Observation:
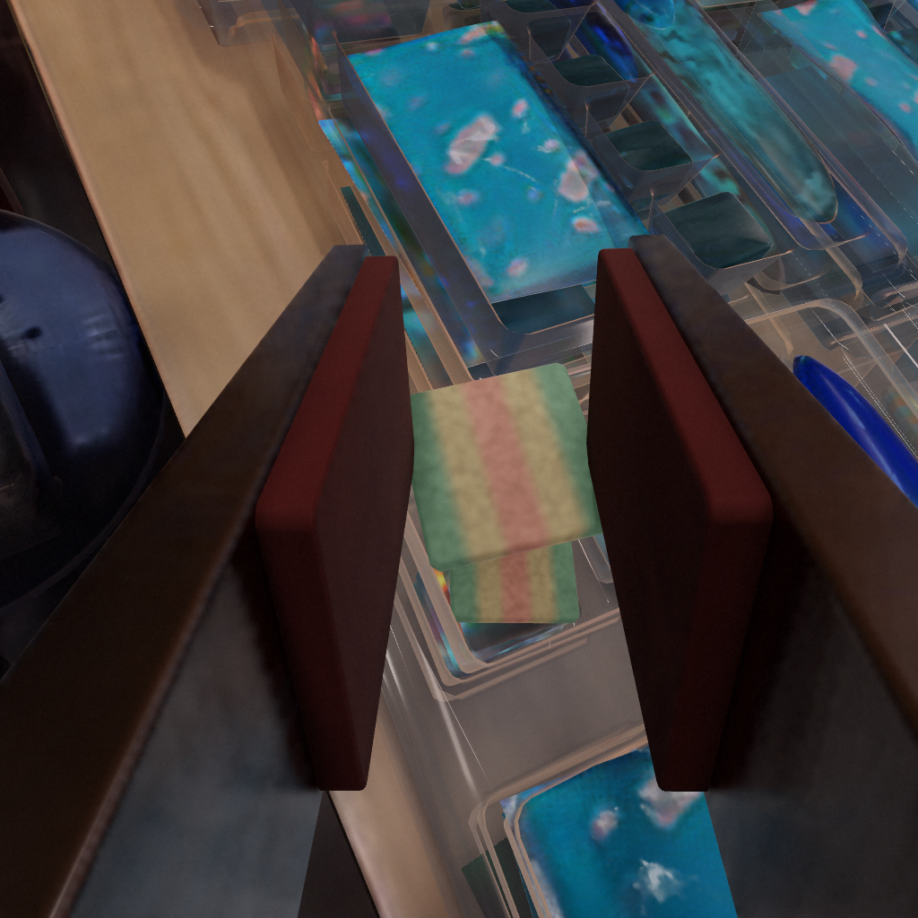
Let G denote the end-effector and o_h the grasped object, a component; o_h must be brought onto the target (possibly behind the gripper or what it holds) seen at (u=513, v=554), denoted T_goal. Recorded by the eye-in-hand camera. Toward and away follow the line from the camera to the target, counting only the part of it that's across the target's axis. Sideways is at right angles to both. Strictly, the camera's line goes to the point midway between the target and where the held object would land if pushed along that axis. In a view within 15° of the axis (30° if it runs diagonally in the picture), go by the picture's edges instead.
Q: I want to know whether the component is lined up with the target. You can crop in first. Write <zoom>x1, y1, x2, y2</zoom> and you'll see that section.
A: <zoom>230, 260, 720, 750</zoom>
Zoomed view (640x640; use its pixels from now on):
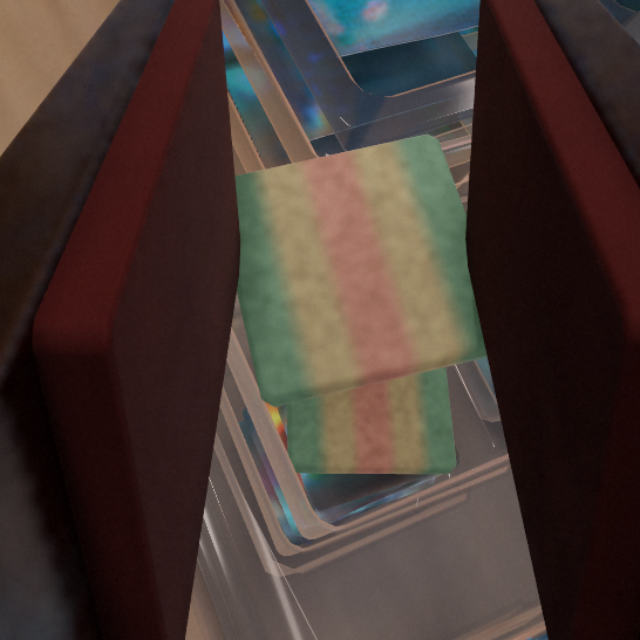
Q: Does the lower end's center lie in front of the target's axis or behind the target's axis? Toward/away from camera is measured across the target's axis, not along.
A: in front
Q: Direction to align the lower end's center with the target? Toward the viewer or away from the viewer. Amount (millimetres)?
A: away, 8 mm
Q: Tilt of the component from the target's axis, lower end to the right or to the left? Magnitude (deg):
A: right, 11°
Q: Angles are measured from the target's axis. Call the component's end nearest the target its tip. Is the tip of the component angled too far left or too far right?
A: Too far right
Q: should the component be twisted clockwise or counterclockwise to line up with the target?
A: clockwise
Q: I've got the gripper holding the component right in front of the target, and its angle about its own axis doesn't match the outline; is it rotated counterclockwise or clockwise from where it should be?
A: It's rotated 11° counterclockwise from where it should be.
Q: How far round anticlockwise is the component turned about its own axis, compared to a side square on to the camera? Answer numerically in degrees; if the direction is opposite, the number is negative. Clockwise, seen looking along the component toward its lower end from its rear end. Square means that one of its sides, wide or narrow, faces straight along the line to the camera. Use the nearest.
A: 15
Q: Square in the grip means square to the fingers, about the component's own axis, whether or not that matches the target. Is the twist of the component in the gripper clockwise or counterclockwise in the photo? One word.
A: counterclockwise
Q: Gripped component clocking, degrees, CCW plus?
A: +13°
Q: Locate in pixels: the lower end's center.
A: (355, 270)
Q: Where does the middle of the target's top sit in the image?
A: (370, 384)
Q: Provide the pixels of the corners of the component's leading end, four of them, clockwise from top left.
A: (215, 194), (433, 147), (510, 354), (264, 412)
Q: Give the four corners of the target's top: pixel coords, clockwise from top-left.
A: (284, 302), (441, 307), (460, 470), (289, 469)
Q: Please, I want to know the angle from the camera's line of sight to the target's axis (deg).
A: 24°
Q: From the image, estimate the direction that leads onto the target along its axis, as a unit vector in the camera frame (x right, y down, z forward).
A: [-0.16, 0.45, 0.88]
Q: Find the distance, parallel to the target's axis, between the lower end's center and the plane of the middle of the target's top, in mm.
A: 38 mm
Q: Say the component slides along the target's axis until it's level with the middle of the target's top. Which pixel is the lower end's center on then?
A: (288, 409)
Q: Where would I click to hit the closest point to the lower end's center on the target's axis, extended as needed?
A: (465, 241)
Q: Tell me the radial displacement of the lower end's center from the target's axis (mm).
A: 11 mm
